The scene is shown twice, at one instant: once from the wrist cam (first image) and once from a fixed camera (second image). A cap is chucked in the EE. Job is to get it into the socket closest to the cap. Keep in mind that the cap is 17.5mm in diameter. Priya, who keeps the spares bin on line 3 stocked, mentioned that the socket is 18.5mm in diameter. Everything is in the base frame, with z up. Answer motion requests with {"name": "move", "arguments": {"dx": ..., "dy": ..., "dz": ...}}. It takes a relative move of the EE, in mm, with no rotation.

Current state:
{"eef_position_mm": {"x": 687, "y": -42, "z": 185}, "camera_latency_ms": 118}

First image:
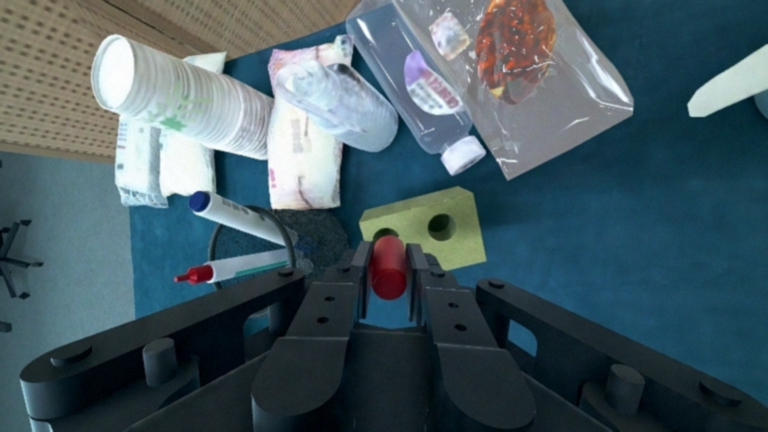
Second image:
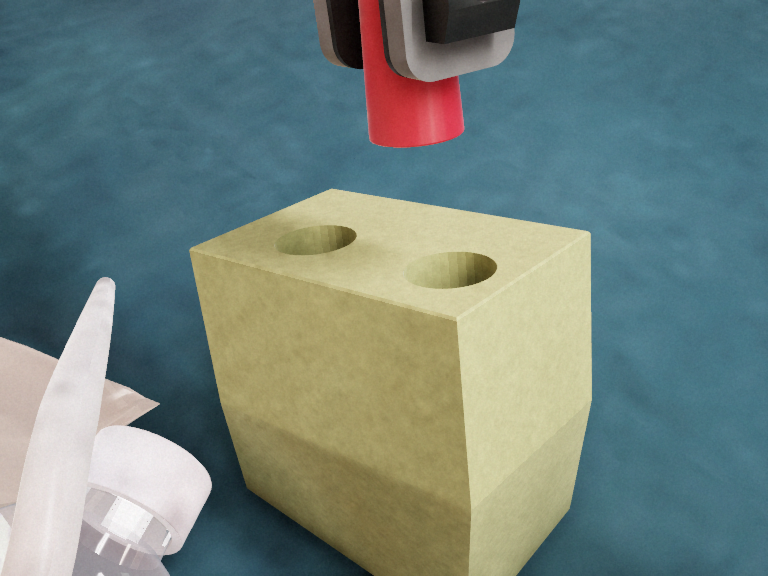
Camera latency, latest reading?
118 ms
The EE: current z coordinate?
185 mm
